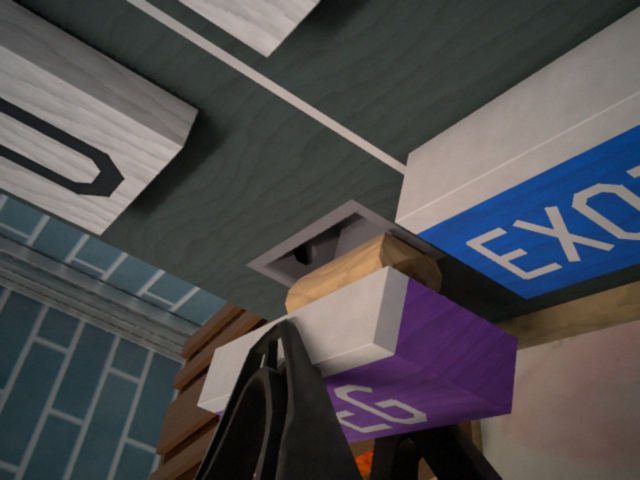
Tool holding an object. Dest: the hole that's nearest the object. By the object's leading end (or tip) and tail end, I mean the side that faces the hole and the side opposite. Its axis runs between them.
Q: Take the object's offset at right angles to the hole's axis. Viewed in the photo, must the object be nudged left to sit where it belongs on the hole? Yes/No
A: Yes
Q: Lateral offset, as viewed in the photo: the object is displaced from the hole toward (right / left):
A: Right
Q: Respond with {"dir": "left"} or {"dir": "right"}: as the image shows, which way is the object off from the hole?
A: {"dir": "right"}
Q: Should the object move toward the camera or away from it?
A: away
